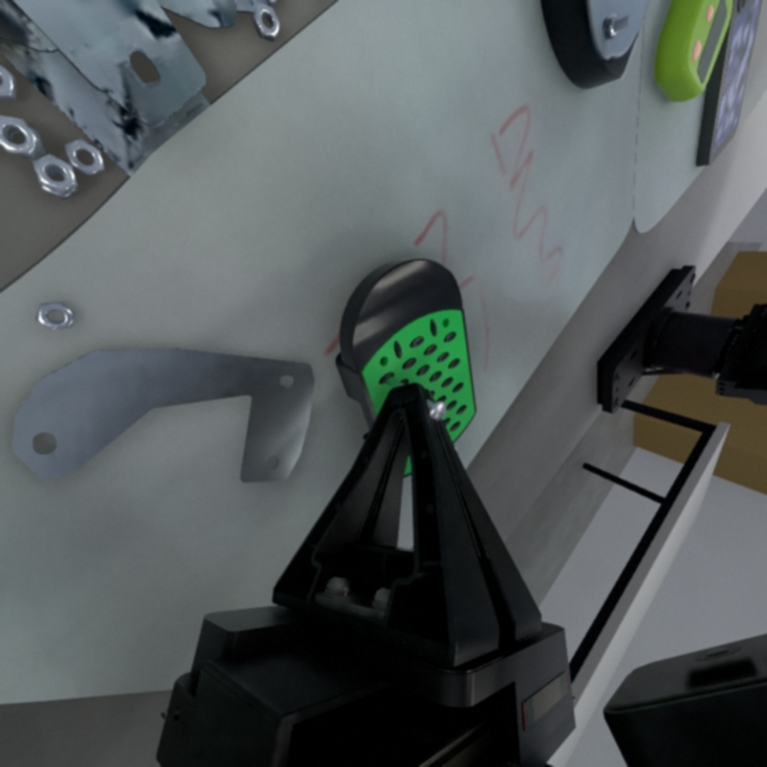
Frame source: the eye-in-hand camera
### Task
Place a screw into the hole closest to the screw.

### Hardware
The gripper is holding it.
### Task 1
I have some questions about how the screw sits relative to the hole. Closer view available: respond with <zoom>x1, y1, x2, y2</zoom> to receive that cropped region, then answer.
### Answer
<zoom>370, 330, 470, 430</zoom>
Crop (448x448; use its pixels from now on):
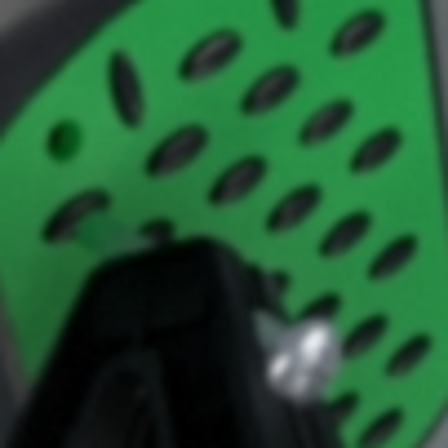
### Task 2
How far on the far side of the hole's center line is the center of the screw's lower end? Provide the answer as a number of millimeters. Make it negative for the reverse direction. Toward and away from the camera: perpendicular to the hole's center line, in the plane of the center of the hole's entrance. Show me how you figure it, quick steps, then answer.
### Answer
Leading end at [92, 228], hole at [64, 141]
Gap along the axis ≈ 4.5 mm
Pushed straight in, it lands at [64, 215]
Its miss has a component of 28.9 px farther from the camera
Scale that way ≈ 7.8 px/mm
Offset = 28.9 / 7.8 = 3.7 mm
Final answer: 3.7
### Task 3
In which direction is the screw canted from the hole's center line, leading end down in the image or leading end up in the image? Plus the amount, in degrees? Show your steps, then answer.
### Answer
Leading end at [92, 228]
30 mm back along its center line: [306, 367]
If it were straight, that would be at [325, 337]
The difference has a component of 35.2 px down in the image
At about 12.5 px/mm, that's 35.2 / 12.5 = 2.8 mm
Its rear end leans asin(2.8 / 30) = 5° that way, so its leading end points up in the image
Final answer: 5 degrees up
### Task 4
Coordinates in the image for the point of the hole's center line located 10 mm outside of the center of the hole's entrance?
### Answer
[131, 168]
